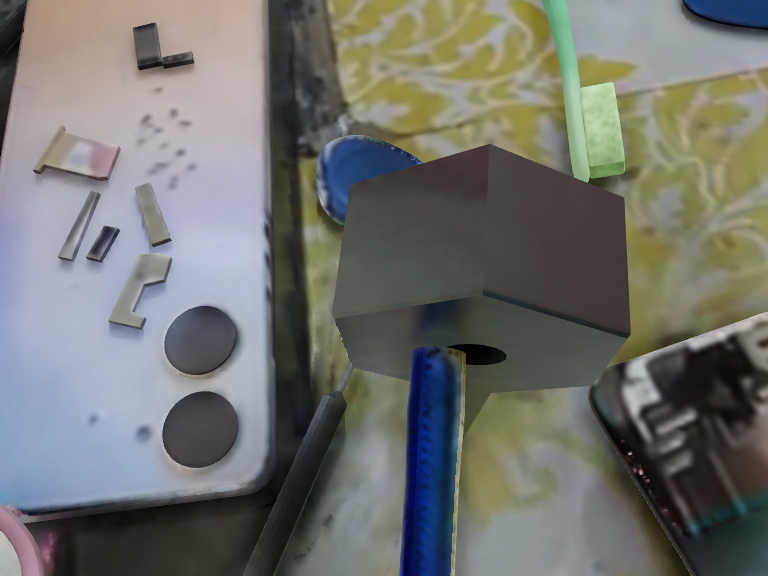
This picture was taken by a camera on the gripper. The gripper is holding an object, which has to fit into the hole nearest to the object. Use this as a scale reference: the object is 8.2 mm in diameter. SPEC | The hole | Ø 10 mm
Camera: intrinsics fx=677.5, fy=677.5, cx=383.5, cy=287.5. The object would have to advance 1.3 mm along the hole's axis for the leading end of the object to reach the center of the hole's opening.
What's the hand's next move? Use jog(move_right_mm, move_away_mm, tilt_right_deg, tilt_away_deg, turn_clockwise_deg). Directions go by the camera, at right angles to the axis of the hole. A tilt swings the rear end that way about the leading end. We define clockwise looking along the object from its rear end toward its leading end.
jog(5.2, 3.6, -1, -5, 0)
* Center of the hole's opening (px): (473, 355)
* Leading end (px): (439, 353)
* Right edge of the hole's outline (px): (507, 357)
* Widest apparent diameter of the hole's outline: 66 px
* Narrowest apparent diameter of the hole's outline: 21 px
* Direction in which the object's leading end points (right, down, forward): [0.08, -0.94, 0.33]
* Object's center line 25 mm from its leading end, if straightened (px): (426, 531)
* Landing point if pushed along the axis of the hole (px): (439, 344)
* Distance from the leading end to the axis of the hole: 0.0063 m
